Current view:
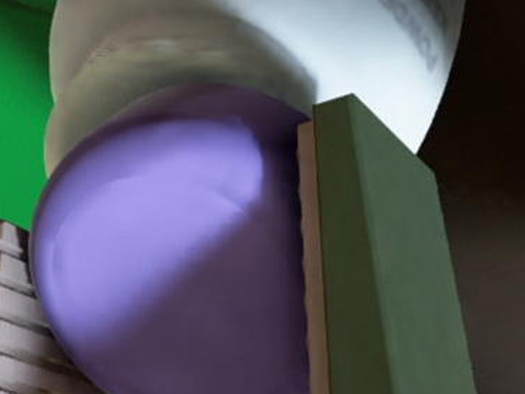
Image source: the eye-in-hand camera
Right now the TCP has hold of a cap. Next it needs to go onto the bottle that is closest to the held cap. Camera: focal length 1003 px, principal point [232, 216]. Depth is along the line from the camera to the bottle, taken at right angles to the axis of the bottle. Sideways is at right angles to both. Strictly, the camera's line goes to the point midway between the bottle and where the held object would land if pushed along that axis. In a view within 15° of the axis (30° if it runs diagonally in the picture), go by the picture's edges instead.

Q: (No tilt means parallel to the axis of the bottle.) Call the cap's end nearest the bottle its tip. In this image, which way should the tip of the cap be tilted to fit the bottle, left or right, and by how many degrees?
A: Left, 9 degrees

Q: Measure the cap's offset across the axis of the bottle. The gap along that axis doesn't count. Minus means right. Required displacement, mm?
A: 10 mm

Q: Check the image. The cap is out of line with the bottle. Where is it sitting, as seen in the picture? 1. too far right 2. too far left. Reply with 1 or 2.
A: 1

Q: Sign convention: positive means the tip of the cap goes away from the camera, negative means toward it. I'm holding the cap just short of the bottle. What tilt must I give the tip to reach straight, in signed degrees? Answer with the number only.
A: -3

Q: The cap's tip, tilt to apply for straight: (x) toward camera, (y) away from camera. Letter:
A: x
